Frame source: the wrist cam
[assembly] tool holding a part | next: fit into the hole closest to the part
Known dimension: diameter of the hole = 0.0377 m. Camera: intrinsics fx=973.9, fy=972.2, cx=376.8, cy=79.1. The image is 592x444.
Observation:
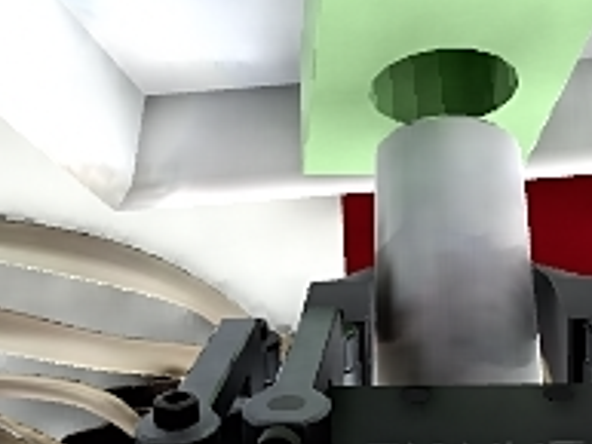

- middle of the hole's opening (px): (443, 89)
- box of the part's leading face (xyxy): [377, 111, 517, 176]
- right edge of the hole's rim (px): (519, 81)
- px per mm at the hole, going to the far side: 2.0
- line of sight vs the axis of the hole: 59°
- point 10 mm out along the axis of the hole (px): (447, 123)
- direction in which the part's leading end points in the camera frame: [-0.01, -0.85, 0.53]
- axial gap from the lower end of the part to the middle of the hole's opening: 15.3 mm
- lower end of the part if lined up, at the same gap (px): (449, 142)
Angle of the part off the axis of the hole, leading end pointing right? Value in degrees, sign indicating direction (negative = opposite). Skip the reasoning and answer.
3
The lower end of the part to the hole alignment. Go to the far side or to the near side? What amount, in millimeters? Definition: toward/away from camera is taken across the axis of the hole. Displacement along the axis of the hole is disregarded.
1.8 mm to the near side
